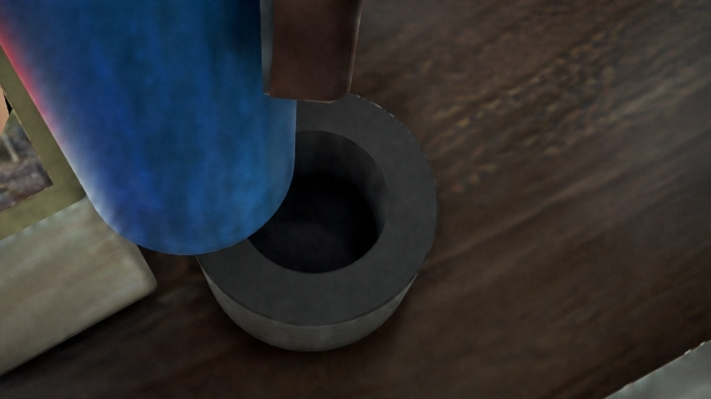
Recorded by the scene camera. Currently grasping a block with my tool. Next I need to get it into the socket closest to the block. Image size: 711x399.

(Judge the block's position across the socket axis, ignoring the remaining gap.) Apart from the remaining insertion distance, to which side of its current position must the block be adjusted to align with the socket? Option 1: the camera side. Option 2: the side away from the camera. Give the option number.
2
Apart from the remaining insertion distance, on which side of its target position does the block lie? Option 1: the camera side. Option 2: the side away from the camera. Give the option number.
1
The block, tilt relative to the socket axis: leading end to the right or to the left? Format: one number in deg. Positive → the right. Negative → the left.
-1
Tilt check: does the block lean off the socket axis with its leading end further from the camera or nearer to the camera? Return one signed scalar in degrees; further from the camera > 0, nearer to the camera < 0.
-4
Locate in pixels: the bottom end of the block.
[191, 159]
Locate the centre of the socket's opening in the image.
[313, 199]
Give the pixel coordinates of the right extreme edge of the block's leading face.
[294, 150]
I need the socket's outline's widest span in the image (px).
152
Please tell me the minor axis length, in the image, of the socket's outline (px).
142
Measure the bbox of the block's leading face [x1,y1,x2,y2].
[84, 71, 294, 256]
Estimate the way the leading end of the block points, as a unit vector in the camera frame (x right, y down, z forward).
[-0.12, 0.37, 0.92]
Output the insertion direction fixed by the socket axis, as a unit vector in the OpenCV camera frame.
[-0.11, 0.31, 0.94]
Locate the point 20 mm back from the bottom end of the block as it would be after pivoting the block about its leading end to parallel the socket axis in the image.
[169, 94]
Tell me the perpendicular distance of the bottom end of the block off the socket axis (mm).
20.1
